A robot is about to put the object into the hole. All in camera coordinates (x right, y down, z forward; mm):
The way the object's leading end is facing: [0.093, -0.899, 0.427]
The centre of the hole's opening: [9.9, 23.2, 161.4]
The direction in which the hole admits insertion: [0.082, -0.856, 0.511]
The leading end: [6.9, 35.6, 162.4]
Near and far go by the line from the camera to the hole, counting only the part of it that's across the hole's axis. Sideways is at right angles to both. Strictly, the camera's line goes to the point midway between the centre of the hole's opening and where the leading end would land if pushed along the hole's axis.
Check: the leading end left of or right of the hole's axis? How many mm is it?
2.3 mm left

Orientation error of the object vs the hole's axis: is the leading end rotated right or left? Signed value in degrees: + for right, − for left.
1

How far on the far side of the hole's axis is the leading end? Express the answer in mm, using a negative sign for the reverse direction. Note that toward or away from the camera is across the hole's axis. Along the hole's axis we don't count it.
7.2

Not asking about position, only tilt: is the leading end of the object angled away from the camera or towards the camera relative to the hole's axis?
towards
